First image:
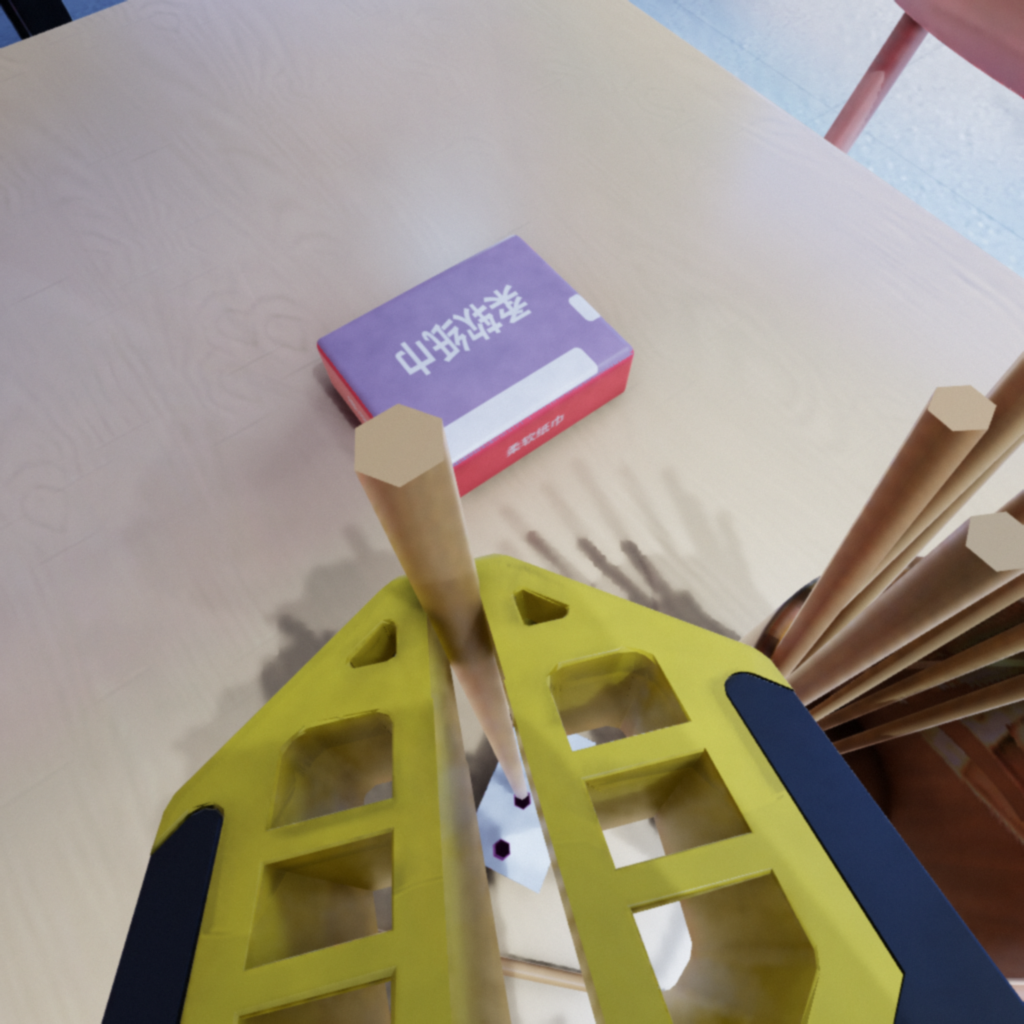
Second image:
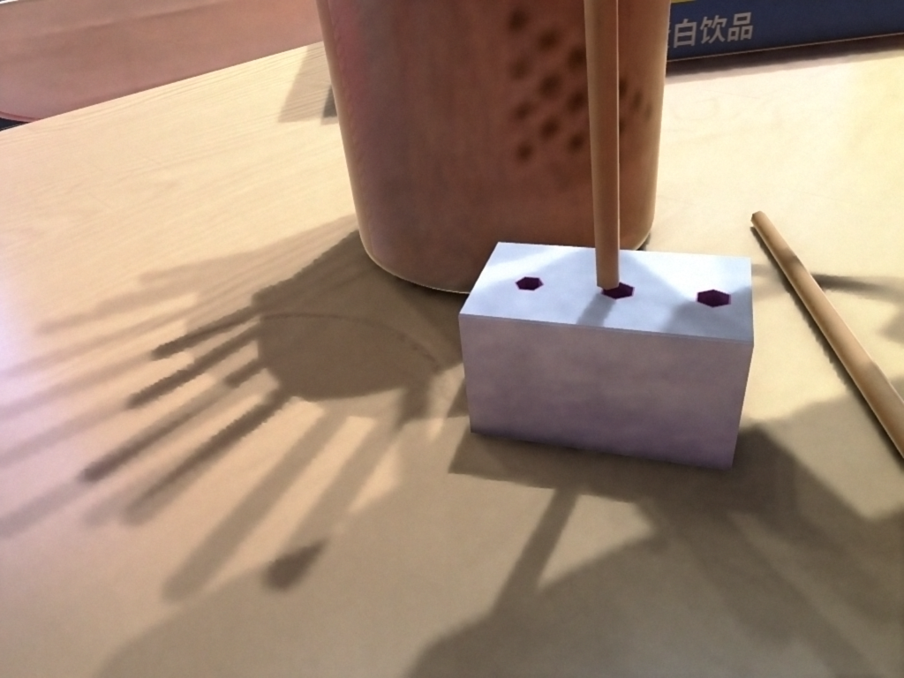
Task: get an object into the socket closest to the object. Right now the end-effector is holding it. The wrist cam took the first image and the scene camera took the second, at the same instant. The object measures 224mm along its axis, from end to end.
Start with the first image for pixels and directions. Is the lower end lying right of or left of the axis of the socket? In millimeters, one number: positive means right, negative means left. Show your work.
Lower end at (521, 792), socket at (522, 799)
Gap along the axis ≈ 2.2 mm
Pushed straight in, it lands at (521, 793)
Its miss has a component of 0.6 px left
Scale that way ≈ 2.71 px/mm
Offset = 0.6 / 2.71 = 0.2 mm
Answer: -0.2
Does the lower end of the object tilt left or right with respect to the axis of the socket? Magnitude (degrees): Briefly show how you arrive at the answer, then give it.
Lower end at (521, 792)
50 mm back along its center line: (514, 773)
If it were straight, that would be at (522, 785)
The difference has a component of 7.6 px left
At about 3.33 px/mm, that's 7.6 / 3.33 = 2.3 mm
Its tail end leans asin(2.3 / 50) = 3° that way, so its lower end points right
Answer: right, 3 degrees
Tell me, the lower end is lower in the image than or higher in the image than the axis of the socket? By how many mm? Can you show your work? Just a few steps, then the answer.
Lower end at (521, 792), socket at (522, 799)
Gap along the axis ≈ 2.2 mm
Pushed straight in, it lands at (521, 793)
Its miss has a component of 6.2 px up in the image
Scale that way ≈ 2.94 px/mm
Offset = 6.2 / 2.94 = 2.1 mm
Answer: higher, 2.1 mm
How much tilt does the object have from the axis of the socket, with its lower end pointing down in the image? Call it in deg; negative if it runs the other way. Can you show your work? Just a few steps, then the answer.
Lower end at (521, 792)
50 mm back along its center line: (514, 773)
If it were straight, that would be at (522, 785)
The difference has a component of 12.0 px up in the image
At about 3.58 px/mm, that's 12.0 / 3.58 = 3.4 mm
Its tail end leans asin(3.4 / 50) = 4° that way, so its lower end points down in the image
Answer: 4
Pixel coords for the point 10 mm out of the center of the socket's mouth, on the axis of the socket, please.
(522, 798)
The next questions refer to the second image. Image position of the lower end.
(608, 283)
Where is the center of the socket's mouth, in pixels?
(617, 290)
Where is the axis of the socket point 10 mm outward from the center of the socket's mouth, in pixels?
(619, 246)
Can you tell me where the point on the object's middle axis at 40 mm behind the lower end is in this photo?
(603, 83)
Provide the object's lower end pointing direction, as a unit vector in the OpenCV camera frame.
[0.16, 0.78, 0.61]
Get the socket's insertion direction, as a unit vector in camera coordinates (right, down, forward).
[0.10, 0.82, 0.57]
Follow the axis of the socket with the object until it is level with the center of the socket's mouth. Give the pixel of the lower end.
(607, 292)
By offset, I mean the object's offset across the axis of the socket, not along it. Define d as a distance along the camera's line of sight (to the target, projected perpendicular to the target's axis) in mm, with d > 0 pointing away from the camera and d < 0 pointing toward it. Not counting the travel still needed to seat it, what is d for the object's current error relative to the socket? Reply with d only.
-0.9
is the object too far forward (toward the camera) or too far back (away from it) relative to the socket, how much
too far forward, 0.9 mm
